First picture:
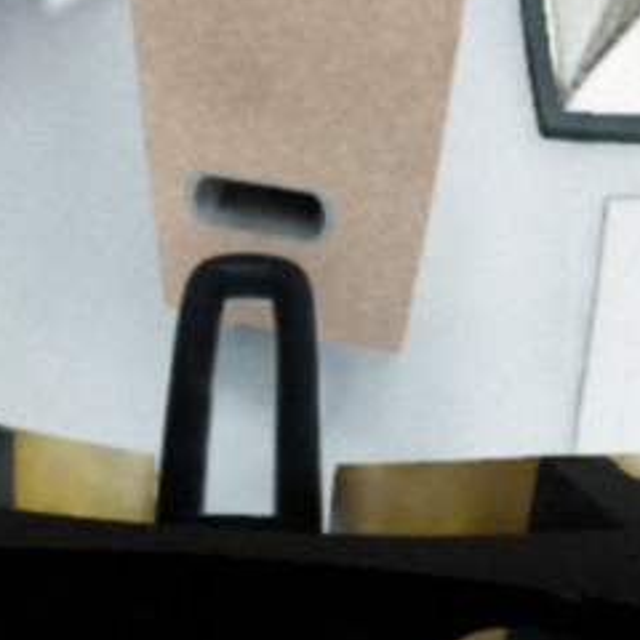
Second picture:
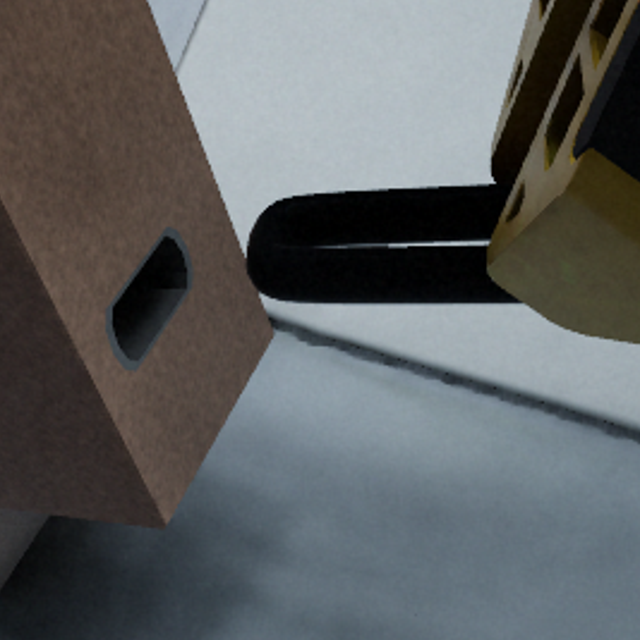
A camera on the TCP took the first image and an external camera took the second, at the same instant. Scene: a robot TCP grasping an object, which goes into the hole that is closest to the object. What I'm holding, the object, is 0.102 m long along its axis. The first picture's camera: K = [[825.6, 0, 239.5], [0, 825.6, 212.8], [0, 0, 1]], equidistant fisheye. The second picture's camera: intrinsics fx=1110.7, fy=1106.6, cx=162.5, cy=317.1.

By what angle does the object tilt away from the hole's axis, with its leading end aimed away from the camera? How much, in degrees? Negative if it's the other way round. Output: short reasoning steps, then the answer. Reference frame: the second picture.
If it were straight, the object would be seen about 61° from end-on
It's seen about 77° from end-on
Its tail end leans 77 - 61 = 16° away from the camera, so its leading end points toward the camera
Final answer: -16
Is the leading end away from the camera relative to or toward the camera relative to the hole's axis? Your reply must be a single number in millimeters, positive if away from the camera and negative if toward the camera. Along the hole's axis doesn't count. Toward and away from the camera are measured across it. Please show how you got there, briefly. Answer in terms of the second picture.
The second picture: leading end at [247, 249], hole at [152, 297]
The first picture: leading end at [249, 258], hole at [258, 208]
Let g be the gap along the axis, d the offset away from the second picture's camera, and s the offset downward in the second picture
s ≈ -6.9 mm
In the second picture it looks 13.9 mm out along the axis: 0.83 g + 0.56 d + 0.01 s = 13.9
In the first picture it looks 1.5 mm across the axis (right is positive): 0.93 d - 0.36 s = 1.5
Solving: g = 17.5 mm, d = -1.1 mm
Final answer: -1.1
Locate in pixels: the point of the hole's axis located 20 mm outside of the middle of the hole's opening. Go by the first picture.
[224, 294]
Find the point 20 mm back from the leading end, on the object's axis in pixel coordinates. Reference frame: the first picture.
[244, 382]
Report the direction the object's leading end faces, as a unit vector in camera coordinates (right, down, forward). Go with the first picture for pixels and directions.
[0.04, -0.79, 0.61]
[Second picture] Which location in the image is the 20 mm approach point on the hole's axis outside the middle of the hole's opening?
[267, 297]
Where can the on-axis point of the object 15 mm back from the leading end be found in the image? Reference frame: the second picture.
[352, 246]
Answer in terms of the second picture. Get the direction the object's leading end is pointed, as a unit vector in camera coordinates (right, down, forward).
[-0.96, 0.01, 0.29]
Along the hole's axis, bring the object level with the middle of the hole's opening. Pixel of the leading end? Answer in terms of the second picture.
[147, 252]
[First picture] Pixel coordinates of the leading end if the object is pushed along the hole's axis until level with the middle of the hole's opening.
[278, 183]
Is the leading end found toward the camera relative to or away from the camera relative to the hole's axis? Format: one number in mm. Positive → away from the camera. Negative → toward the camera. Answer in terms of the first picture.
-6.8
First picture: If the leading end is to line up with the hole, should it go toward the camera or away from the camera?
away
